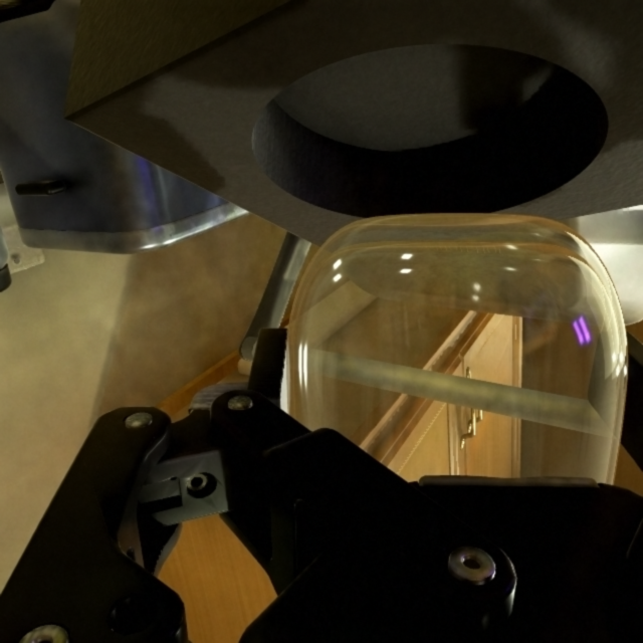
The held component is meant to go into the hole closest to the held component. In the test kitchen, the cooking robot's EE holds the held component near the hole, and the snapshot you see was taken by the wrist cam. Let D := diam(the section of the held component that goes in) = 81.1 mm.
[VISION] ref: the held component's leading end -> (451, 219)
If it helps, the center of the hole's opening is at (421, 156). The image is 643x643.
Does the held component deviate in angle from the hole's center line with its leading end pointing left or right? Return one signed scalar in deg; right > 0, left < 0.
2
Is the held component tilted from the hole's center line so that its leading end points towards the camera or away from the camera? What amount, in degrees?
Towards, 18 degrees
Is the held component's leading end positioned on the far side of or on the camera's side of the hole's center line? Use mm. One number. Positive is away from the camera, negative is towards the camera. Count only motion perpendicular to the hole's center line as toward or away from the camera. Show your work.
Leading end at (451, 219), hole at (421, 156)
Gap along the axis ≈ 14.4 mm
Pushed straight in, it lands at (450, 167)
Its miss has a component of 11.9 px away from the camera
Scale that way ≈ 1.86 px/mm
Offset = 11.9 / 1.86 = 6.4 mm
Answer: 6.4
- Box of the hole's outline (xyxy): [252, 43, 607, 221]
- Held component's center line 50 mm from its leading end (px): (445, 413)
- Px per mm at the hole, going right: 4.0
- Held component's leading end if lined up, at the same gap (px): (421, 210)
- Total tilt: 18 degrees
